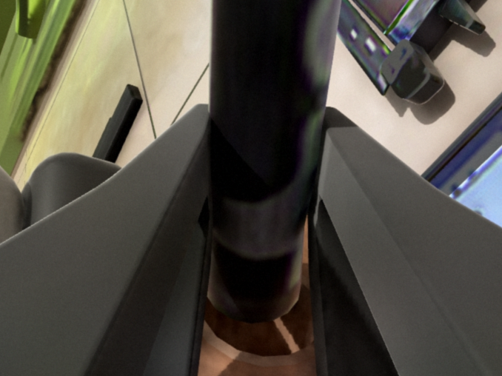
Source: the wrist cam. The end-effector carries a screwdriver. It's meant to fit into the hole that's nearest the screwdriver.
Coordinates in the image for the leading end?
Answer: (252, 287)
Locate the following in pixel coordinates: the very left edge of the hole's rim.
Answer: (202, 296)
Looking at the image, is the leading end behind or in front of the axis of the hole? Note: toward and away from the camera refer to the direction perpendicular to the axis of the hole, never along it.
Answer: behind
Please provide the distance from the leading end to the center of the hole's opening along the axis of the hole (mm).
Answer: 2
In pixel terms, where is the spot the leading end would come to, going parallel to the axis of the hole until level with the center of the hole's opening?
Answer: (250, 296)
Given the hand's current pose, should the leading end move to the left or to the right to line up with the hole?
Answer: right
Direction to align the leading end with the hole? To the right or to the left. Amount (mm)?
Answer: 3 mm right
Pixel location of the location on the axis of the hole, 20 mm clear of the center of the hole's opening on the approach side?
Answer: (277, 223)
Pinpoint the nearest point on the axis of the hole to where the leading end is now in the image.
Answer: (263, 298)
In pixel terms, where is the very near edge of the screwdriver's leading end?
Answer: (245, 327)
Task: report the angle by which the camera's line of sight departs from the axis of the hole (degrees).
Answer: 46
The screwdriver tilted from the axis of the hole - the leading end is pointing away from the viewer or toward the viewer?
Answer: away
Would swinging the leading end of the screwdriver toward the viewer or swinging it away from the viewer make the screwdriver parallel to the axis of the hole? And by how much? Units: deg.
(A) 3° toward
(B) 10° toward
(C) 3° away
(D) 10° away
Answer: B
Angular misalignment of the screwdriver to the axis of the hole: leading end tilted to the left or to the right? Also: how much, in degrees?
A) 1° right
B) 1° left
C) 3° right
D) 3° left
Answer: C
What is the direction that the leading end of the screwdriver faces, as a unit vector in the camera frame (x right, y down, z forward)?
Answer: [-0.01, 0.74, 0.67]
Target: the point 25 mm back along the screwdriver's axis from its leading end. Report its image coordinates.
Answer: (259, 191)
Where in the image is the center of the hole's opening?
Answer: (262, 307)
